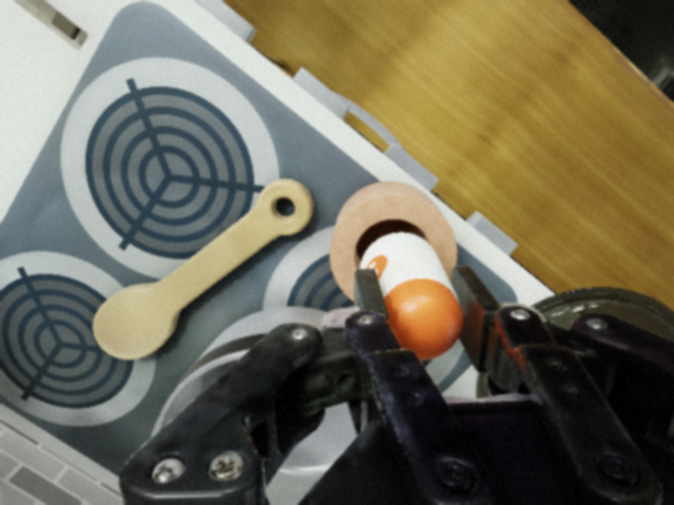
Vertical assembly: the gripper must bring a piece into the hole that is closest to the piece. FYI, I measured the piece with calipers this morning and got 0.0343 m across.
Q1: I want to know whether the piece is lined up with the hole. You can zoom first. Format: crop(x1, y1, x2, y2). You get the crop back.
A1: crop(310, 170, 490, 350)
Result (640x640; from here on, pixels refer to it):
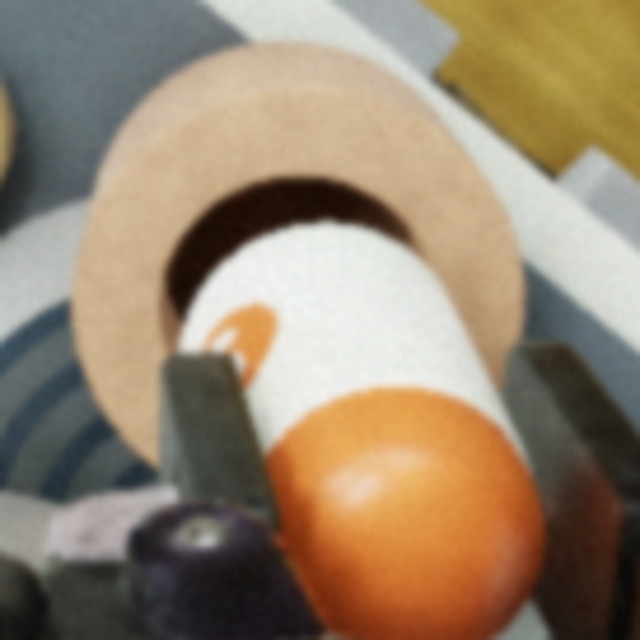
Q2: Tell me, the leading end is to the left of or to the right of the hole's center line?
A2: right
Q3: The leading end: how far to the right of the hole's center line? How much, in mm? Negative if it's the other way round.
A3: 1
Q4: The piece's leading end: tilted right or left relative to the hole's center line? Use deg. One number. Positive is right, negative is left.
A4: -4
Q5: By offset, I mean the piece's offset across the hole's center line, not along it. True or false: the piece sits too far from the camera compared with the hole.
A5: True
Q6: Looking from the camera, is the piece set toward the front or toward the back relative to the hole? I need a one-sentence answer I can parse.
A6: It is set toward the back.
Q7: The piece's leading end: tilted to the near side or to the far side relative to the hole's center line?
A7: near side
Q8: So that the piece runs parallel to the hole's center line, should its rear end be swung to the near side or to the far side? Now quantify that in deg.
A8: 3° to the near side
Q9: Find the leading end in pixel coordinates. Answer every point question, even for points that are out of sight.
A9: [315, 350]
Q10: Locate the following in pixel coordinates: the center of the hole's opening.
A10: [296, 310]
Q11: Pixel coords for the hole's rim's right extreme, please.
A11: [433, 282]
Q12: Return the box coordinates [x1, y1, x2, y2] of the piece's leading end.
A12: [179, 219, 451, 474]
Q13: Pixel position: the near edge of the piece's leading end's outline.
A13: [290, 223]
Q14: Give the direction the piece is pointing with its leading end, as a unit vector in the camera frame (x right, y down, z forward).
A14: [-0.03, -0.33, 0.94]
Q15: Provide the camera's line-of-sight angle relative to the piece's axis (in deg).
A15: 23
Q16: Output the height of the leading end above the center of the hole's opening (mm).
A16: 8
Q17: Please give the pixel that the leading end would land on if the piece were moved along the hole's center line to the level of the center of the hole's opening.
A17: [311, 331]
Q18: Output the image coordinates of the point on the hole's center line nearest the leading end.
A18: [300, 328]
